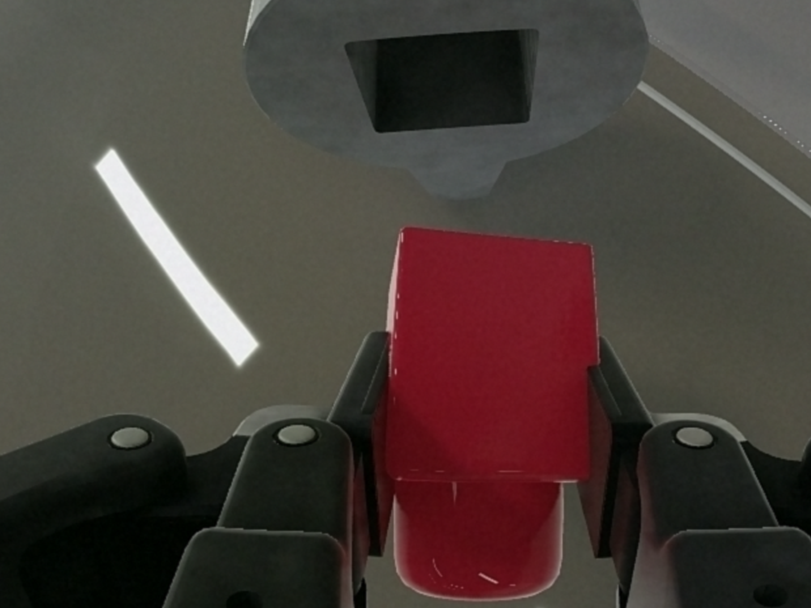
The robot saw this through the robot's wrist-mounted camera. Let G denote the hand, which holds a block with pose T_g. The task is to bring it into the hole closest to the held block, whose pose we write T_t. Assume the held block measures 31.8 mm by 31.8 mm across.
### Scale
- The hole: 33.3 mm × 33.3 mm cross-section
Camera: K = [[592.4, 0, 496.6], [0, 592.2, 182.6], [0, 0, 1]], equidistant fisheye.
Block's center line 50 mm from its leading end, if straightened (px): (503, 546)
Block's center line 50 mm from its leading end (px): (478, 552)

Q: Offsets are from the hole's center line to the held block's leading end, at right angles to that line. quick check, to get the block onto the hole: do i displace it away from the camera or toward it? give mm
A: toward the camera, 9 mm

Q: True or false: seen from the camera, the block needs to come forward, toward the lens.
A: True
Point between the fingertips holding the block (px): (486, 385)
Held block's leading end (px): (481, 270)

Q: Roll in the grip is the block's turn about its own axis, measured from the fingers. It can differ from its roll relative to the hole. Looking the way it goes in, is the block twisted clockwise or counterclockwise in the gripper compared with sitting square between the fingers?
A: It's twisted clockwise in the gripper.

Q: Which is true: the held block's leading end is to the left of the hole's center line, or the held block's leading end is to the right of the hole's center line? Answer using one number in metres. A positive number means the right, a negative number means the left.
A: 0.004
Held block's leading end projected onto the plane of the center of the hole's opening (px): (470, 109)

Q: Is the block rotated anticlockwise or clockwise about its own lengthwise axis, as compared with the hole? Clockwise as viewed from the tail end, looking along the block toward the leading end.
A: Clockwise
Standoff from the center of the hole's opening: 0.034 m
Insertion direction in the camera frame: [-0.08, -0.92, 0.39]

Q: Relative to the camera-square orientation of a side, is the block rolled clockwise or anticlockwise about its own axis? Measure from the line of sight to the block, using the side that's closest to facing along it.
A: Clockwise
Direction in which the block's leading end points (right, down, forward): [0.00, -0.87, 0.50]

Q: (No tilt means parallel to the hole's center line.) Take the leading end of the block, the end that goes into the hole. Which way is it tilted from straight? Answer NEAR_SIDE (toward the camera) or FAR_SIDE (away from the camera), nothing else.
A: FAR_SIDE

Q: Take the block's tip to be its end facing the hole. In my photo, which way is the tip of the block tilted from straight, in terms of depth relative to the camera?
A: Away from the camera
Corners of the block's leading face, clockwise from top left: (401, 224), (594, 243), (539, 302), (389, 290)

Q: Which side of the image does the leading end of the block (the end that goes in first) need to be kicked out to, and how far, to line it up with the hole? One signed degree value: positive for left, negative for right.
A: 4.8°

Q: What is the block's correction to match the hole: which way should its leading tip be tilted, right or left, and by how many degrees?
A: Left, 4.8 degrees
